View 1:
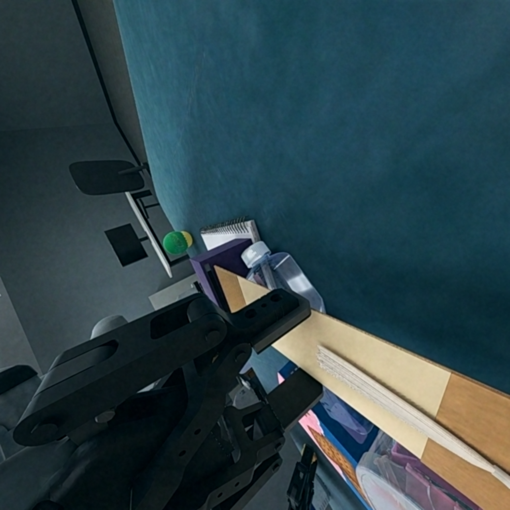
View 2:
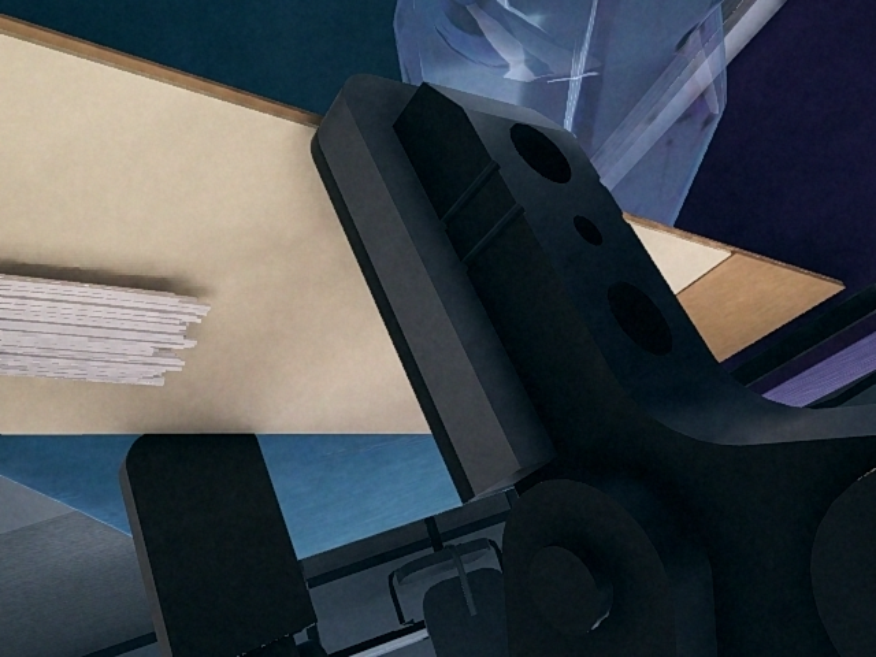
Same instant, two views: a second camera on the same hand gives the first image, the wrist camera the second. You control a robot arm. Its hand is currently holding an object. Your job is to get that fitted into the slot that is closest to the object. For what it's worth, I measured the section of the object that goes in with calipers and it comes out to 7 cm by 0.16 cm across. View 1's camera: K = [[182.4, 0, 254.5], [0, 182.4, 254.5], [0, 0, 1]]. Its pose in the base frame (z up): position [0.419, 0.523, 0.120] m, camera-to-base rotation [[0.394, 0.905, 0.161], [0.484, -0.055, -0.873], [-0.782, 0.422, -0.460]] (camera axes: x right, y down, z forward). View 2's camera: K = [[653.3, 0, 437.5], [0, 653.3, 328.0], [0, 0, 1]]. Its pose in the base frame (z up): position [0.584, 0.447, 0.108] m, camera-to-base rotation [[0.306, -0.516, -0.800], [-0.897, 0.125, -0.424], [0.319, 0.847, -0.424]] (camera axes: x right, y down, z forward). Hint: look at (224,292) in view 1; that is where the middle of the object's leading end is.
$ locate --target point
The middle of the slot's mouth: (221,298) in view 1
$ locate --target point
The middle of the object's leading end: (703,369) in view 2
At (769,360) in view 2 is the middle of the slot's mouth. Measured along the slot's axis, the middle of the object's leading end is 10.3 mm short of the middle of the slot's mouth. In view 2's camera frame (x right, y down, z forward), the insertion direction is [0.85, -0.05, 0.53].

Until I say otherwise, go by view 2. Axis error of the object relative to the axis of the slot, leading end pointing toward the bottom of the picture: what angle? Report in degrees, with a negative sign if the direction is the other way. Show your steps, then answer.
Leading end at (703,369)
50 mm back along its center line: (559,352)
If it were straight, that would be at (540,391)
The difference has a component of 35.8 px toward the top of the picture
At about 5.26 px/mm, that's 35.8 / 5.26 = 6.8 mm
Its rear end leans asin(6.8 / 50) = 8° that way, so its leading end points toward the bottom of the picture
Answer: 8
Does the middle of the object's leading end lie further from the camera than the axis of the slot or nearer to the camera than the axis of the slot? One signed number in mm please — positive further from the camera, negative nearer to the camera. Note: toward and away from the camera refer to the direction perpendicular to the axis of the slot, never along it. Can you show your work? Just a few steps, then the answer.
View 2: leading end at (703,369), slot at (769,360)
View 1: leading end at (224,292), slot at (221,298)
Let g be the gap along the axis, d the offset away from view 2's camera, and s the offset downward in view 2
s ≈ 0.0 mm
In view 2 it looks 13.9 mm out along the axis: 0.52 g + 0.85 d = 13.9
In view 1 it looks -1.1 mm out along the axis: 0.46 g - 0.59 d - 0.66 s = -1.1
Solving: g = 10.4 mm, d = 10.0 mm
Answer: 10.0
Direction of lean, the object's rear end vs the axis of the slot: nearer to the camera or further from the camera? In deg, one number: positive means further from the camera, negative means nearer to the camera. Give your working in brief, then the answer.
If it were straight, the object would be seen about 36° from end-on
It's seen about 30° from end-on
Its rear end leans 36 - 30 = 6° nearer to the camera, so its leading end points further from the camera
Answer: -6
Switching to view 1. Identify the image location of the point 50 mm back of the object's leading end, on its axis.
(252,311)
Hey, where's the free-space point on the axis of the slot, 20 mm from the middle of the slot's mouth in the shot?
(228,303)
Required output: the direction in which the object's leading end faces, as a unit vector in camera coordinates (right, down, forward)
[-0.64, -0.18, 0.75]
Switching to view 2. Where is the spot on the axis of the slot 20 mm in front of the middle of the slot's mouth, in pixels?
(715,367)
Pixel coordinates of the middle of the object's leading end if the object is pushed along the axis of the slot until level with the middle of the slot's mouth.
(730,365)
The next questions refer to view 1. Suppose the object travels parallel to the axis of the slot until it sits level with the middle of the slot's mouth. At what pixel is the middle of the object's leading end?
(220,290)
